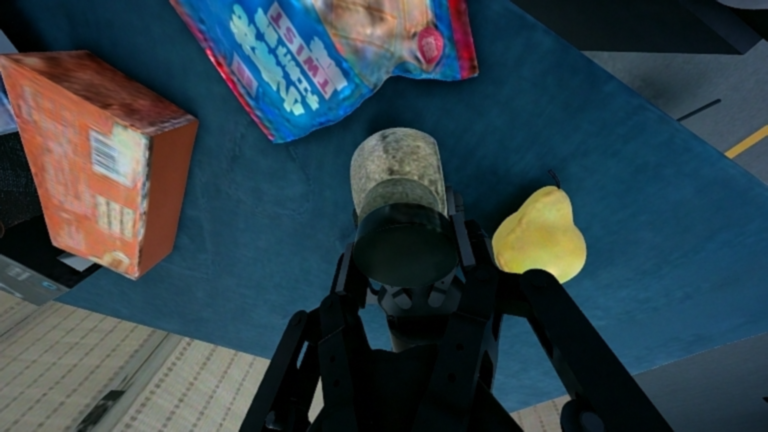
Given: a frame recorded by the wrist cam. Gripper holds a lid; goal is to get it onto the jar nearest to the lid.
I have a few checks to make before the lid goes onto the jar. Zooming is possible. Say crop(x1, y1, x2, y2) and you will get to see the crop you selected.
crop(340, 130, 500, 290)
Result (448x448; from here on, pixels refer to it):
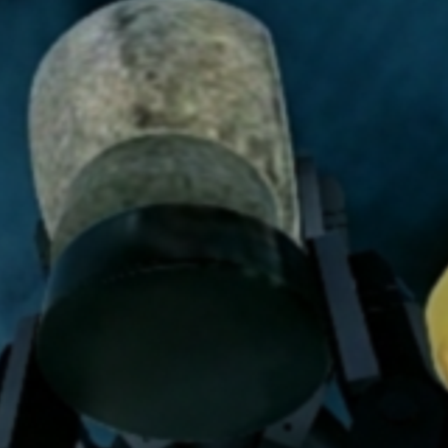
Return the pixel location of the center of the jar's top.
(165, 271)
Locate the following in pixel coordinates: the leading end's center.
(181, 302)
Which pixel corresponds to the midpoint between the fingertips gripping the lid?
(183, 308)
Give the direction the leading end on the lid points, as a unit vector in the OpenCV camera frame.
[0.07, -0.68, 0.73]
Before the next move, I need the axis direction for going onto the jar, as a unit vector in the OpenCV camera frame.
[0.09, -0.59, 0.80]
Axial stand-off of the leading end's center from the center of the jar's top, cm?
0.74 cm
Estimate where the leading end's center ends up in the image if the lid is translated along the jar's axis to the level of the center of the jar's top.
(181, 281)
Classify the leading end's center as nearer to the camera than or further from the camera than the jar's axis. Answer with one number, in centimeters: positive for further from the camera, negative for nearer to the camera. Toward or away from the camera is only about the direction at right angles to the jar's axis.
0.29
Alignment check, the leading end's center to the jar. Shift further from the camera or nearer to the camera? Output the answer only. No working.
Nearer
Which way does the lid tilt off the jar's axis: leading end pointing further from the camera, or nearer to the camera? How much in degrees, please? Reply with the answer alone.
Nearer, 6 degrees
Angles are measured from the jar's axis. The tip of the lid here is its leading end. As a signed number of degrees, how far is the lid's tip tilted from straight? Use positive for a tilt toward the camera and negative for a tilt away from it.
+6°
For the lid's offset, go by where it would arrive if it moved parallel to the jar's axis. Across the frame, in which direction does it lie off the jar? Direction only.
right
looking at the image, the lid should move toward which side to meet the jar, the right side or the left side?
the left side
